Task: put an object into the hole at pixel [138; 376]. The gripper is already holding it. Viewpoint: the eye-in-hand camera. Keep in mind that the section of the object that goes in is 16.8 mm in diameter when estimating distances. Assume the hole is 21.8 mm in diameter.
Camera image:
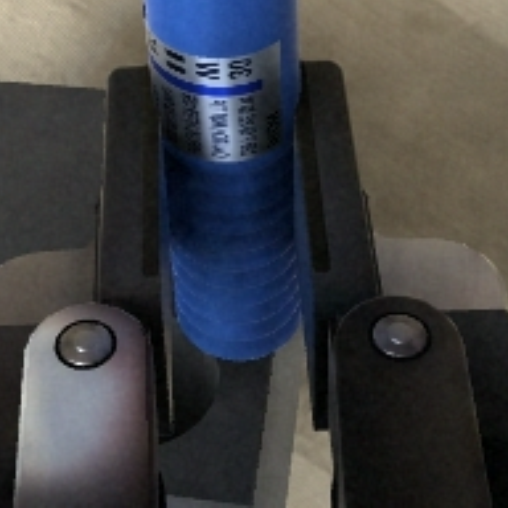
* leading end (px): (239, 308)
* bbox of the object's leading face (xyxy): [176, 257, 303, 362]
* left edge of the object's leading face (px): (176, 313)
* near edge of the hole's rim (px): (142, 447)
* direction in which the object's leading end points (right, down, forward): [0.08, 0.78, 0.62]
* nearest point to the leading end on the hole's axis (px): (132, 323)
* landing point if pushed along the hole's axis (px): (242, 362)
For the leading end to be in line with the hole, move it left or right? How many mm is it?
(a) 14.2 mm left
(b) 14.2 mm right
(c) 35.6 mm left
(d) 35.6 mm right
a
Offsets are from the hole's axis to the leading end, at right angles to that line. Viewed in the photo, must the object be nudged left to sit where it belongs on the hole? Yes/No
Yes
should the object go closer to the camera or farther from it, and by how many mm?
closer to the camera, 1.0 mm
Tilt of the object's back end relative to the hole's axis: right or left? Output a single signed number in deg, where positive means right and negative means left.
-1
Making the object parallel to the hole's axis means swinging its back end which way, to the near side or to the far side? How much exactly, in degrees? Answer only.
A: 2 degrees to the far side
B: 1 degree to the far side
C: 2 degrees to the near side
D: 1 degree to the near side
A
